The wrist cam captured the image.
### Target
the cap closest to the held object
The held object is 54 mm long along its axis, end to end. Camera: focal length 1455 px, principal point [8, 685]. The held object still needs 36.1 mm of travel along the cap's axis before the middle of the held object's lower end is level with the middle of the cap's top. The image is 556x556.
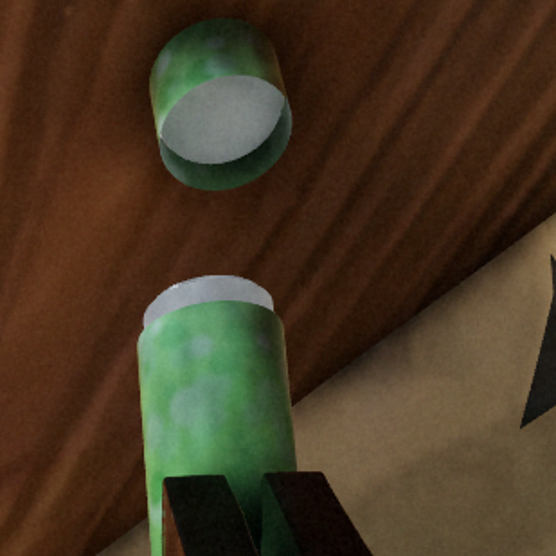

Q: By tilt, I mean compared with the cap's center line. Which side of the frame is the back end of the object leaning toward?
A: Left
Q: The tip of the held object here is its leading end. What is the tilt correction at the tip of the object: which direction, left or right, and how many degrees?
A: Left, 5.1°
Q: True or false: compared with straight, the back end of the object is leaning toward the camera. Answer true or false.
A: false
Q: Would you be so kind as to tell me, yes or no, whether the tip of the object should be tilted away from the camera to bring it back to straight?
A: Yes
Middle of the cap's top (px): [221, 113]
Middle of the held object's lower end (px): [207, 305]
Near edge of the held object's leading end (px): [197, 272]
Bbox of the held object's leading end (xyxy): [143, 270, 272, 338]
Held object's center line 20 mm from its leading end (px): [220, 452]
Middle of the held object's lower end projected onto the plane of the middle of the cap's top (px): [172, 123]
